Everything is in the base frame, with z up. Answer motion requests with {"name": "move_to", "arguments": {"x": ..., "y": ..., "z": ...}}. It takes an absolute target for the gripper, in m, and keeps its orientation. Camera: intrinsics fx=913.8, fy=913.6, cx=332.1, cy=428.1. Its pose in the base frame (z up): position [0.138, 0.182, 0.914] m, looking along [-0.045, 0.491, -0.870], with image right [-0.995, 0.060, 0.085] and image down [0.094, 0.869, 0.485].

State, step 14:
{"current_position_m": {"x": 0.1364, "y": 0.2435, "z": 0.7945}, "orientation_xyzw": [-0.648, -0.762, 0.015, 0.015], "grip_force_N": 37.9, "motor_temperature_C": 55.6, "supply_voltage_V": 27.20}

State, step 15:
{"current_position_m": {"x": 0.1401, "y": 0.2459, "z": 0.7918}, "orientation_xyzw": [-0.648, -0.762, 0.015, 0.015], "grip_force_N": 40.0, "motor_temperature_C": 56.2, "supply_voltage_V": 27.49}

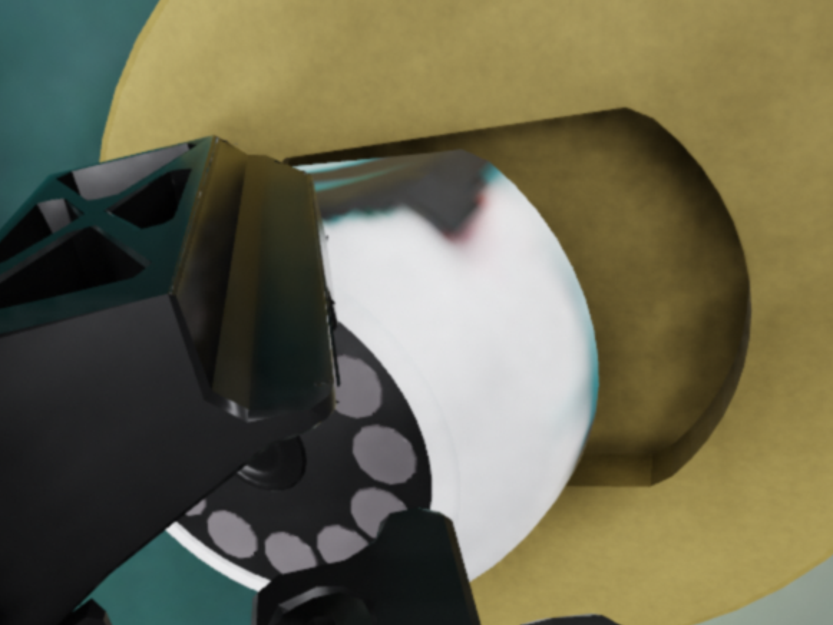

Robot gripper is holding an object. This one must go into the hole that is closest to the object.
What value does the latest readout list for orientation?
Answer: [-0.648, -0.762, 0.015, 0.015]
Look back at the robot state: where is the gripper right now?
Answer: {"x": 0.1401, "y": 0.2459, "z": 0.7918}
